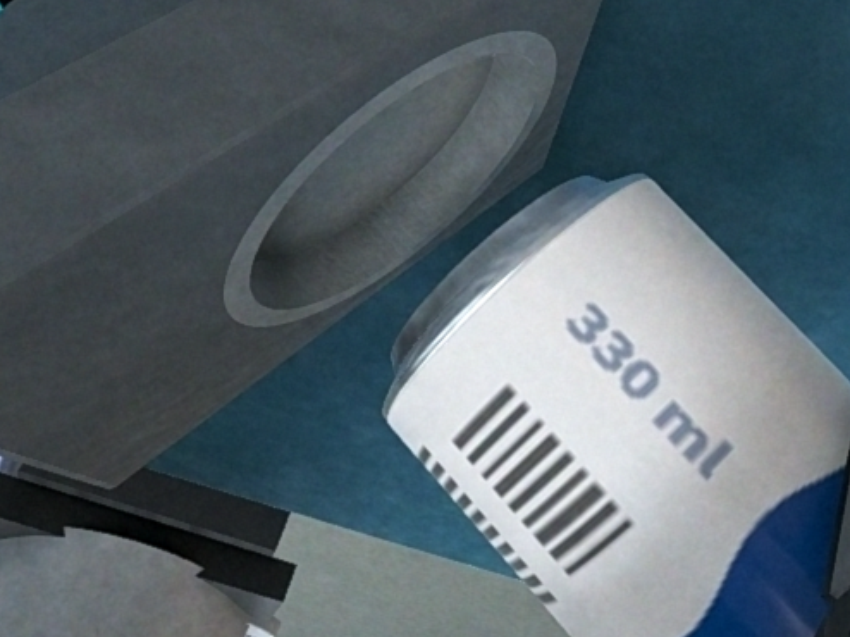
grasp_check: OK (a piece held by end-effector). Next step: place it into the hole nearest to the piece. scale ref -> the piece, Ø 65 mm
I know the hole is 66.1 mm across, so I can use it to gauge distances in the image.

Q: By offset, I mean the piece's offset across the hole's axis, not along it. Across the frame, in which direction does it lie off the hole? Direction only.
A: right
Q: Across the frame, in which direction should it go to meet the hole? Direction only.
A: left
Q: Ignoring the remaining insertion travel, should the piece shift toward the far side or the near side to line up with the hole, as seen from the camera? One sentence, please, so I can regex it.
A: It should shift toward the near side.
